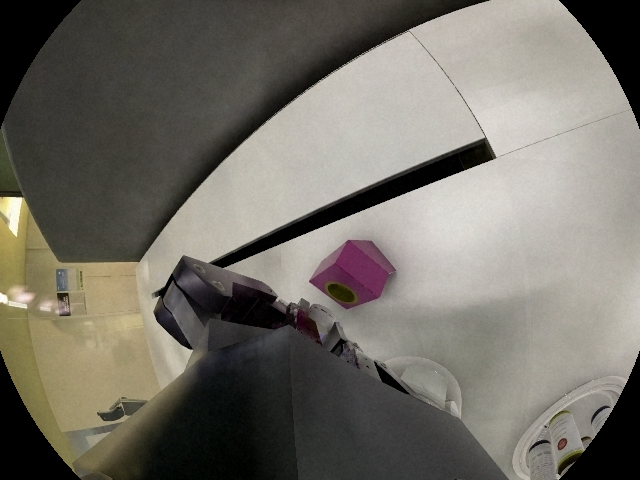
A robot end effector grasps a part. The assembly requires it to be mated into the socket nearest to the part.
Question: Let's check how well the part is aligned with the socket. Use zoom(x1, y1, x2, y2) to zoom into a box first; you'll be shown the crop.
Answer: zoom(280, 260, 380, 360)
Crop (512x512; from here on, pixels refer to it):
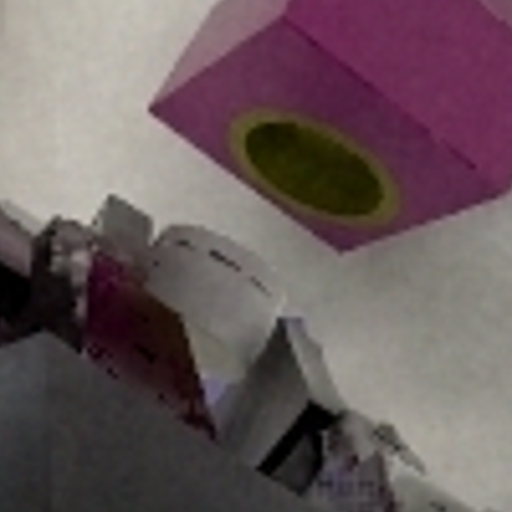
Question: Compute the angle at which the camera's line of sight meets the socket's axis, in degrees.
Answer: 62.2 degrees
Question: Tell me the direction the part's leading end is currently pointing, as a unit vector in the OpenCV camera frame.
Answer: [0.46, -0.64, 0.61]
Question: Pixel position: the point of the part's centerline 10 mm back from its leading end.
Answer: (189, 322)
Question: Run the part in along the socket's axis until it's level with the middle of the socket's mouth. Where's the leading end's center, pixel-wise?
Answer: (281, 159)
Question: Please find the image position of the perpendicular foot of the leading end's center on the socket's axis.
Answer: (254, 280)
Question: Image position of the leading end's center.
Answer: (221, 266)
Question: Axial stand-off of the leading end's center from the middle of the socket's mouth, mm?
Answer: 20.2 mm
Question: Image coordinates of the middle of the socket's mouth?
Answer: (312, 171)
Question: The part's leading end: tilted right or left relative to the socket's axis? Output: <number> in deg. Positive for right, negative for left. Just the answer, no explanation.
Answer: +0.7
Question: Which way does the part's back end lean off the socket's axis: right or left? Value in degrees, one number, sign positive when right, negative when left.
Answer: -0.7
